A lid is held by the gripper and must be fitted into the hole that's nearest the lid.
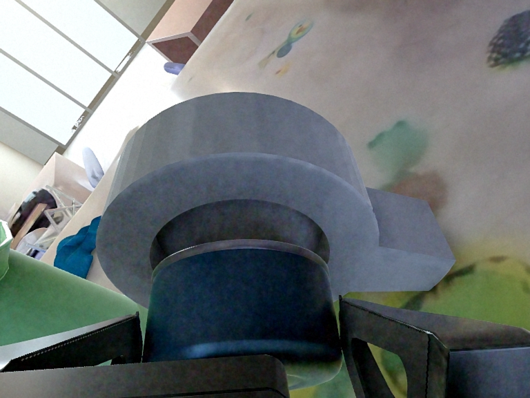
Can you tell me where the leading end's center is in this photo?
(241, 278)

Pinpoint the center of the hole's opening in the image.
(241, 262)

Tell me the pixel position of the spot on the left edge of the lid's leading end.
(153, 281)

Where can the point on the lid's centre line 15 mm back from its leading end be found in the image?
(242, 314)

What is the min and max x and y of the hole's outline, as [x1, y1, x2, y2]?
[149, 199, 329, 307]

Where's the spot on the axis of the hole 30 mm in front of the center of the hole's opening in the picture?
(242, 328)

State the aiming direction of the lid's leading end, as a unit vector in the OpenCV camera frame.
[-0.05, -0.84, 0.55]

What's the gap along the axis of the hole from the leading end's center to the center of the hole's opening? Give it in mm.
8.5 mm

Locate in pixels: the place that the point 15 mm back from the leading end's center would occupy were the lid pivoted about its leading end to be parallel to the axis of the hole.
(242, 311)

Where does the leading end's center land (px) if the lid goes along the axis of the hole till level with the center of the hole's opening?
(241, 261)

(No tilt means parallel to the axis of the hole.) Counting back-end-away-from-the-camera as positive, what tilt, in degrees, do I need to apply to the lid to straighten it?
-12 degrees

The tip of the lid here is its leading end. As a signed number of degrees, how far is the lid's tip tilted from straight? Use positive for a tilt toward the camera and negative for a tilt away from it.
+12°
